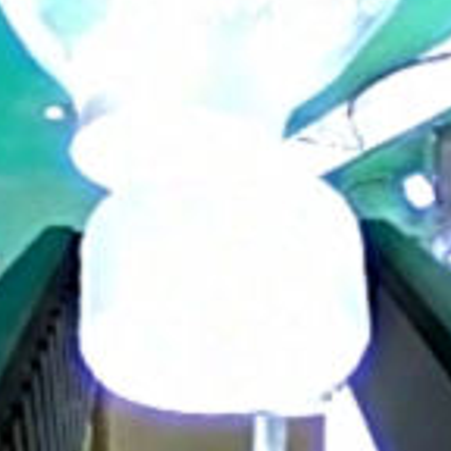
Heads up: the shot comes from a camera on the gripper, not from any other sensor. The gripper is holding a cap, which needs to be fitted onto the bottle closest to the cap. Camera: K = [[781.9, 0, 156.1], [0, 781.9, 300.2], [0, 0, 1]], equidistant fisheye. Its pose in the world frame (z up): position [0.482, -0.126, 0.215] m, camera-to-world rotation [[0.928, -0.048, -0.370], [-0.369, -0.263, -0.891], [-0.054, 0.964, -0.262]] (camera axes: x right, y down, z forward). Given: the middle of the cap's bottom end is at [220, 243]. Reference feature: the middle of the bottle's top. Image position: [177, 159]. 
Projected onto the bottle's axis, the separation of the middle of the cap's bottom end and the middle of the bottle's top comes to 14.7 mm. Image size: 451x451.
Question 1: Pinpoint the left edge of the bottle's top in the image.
[73, 156]

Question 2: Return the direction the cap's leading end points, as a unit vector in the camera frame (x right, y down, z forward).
[0.00, -0.88, 0.48]

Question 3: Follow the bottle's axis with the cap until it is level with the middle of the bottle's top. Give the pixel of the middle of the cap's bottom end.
[223, 142]

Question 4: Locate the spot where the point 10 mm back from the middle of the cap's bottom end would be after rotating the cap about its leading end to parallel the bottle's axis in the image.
[218, 318]

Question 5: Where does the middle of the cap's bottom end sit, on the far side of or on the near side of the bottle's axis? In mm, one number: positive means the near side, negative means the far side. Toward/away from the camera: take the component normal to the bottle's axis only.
6.0

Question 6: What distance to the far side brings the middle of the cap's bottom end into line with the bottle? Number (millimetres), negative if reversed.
6.0

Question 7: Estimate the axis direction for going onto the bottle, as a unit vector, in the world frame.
[0.00, 0.00, -1.00]

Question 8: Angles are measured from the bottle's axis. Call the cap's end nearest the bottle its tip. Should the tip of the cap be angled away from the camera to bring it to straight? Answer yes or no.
no

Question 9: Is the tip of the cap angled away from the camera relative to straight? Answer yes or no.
yes

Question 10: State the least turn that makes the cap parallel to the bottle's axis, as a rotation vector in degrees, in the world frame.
[12, -8, 0]

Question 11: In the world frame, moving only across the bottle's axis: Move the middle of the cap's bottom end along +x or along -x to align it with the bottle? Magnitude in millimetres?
8.0 mm -x

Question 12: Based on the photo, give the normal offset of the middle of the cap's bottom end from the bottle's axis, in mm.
8.7
